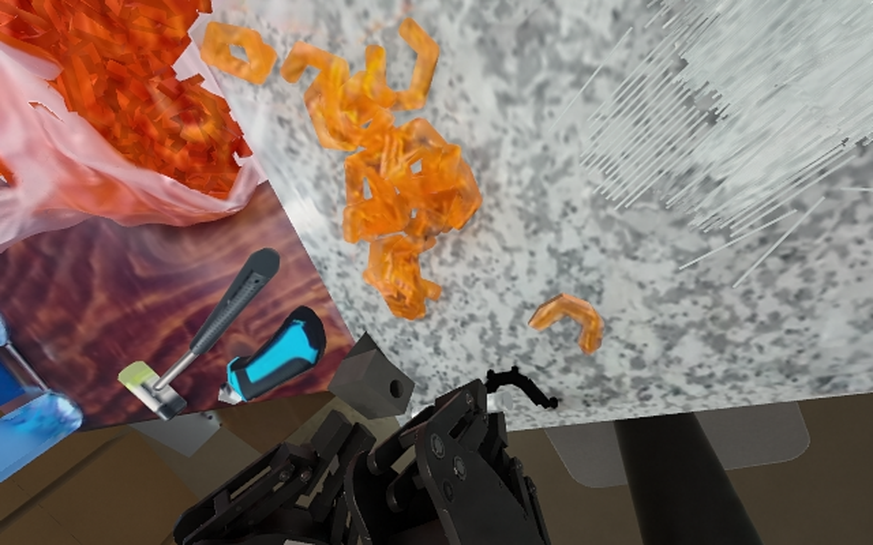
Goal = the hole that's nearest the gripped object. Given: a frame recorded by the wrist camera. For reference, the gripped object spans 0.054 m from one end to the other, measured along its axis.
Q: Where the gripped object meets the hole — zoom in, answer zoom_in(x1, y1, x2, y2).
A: zoom_in(340, 360, 480, 500)
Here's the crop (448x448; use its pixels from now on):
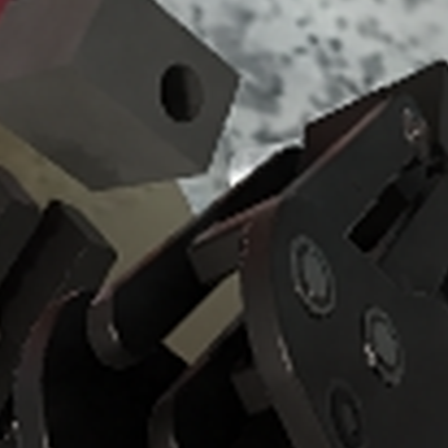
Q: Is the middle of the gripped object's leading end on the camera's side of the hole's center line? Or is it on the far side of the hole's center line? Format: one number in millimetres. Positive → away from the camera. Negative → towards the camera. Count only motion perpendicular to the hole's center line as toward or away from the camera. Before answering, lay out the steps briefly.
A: Leading end at (245, 175), hole at (181, 93)
Gap along the axis ≈ 16.2 mm
Pushed straight in, it lands at (179, 185)
Its miss has a component of 14.0 px towards the camera
Scale that way ≈ 4.37 px/mm
Offset = 14.0 / 4.37 = 3.2 mm
Final answer: -3.2
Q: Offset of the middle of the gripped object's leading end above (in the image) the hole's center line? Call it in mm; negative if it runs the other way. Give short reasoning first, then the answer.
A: Leading end at (245, 175), hole at (181, 93)
Gap along the axis ≈ 16.2 mm
Pushed straight in, it lands at (179, 185)
Its miss has a component of 90.4 px down in the image
Scale that way ≈ 6.12 px/mm
Offset = 90.4 / 6.12 = 14.8 mm
Final answer: -14.8
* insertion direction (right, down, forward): [-0.73, 0.34, 0.59]
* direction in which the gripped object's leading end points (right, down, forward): [-0.75, 0.34, 0.57]
